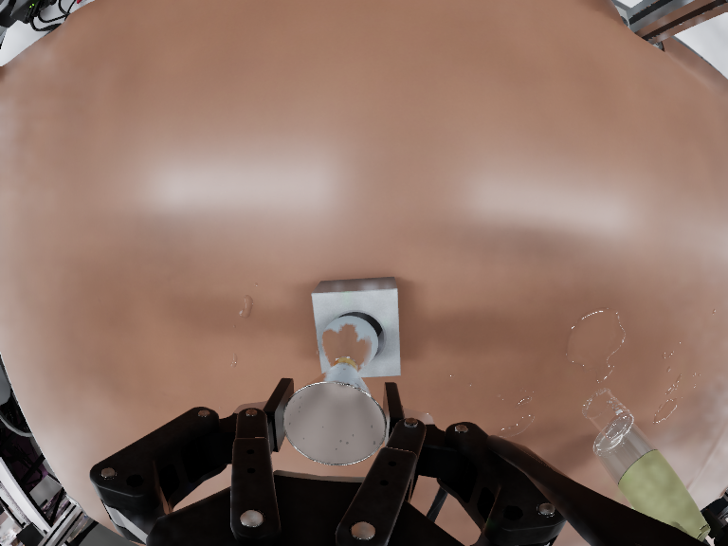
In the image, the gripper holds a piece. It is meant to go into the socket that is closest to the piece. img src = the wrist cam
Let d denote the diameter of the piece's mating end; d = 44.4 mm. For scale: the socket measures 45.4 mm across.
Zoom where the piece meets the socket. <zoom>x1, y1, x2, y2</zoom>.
<zoom>260, 260, 520, 520</zoom>
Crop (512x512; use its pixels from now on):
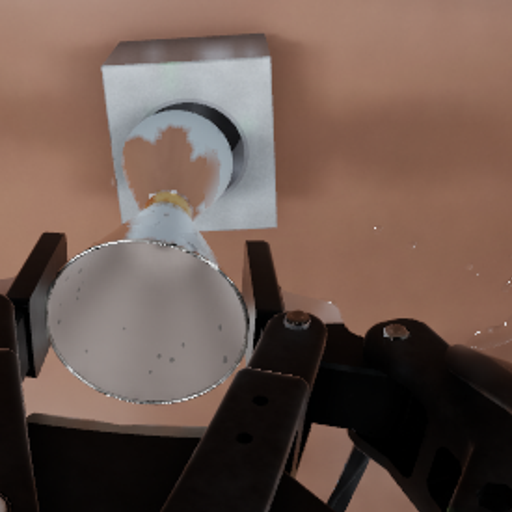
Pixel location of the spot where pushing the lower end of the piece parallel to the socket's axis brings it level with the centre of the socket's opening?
[179, 153]
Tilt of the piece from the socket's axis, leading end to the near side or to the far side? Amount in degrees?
far side, 5.5 deg
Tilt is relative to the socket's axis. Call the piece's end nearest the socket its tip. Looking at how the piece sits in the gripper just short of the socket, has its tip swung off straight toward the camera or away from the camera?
Its tip has swung 5.5° away from the camera.
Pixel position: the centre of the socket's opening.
[189, 153]
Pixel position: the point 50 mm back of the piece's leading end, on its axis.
[167, 214]
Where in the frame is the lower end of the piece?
[177, 163]
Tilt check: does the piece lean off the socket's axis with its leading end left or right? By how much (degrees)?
left, 0.3 deg
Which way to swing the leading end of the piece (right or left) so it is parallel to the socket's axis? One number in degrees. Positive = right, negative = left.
0.3
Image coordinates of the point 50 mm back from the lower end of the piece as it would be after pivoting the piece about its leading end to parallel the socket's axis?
[164, 227]
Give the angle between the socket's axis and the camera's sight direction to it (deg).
24.3 deg
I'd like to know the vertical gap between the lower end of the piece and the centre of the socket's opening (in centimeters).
1.00 cm
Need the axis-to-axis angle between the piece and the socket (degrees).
5.5 deg
